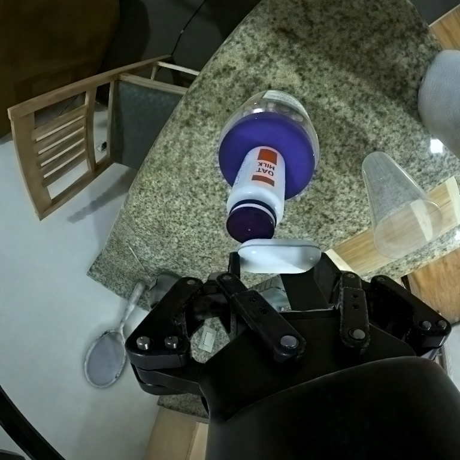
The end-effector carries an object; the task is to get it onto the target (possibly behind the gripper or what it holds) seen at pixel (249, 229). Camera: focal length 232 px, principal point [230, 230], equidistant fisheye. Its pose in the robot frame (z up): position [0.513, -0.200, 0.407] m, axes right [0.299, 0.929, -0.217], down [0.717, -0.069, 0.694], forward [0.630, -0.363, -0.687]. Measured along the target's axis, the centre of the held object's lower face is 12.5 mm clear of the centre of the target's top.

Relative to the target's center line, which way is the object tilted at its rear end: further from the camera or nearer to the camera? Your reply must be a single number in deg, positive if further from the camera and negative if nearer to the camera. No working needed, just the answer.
23
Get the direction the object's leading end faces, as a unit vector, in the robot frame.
[-0.42, -0.03, -0.91]
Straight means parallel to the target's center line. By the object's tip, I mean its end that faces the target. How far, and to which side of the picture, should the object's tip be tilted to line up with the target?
9° to the right
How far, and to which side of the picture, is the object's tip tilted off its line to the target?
9° to the left
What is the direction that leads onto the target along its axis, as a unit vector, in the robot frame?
[0.00, 0.00, -1.00]
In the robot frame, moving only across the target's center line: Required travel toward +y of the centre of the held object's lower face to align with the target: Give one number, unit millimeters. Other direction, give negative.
-22
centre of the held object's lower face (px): [278, 245]
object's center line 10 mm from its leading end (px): [278, 258]
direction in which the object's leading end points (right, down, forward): [0.04, -0.93, 0.37]
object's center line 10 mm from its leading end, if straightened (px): [276, 255]
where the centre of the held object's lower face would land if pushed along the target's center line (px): [279, 233]
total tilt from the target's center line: 25°
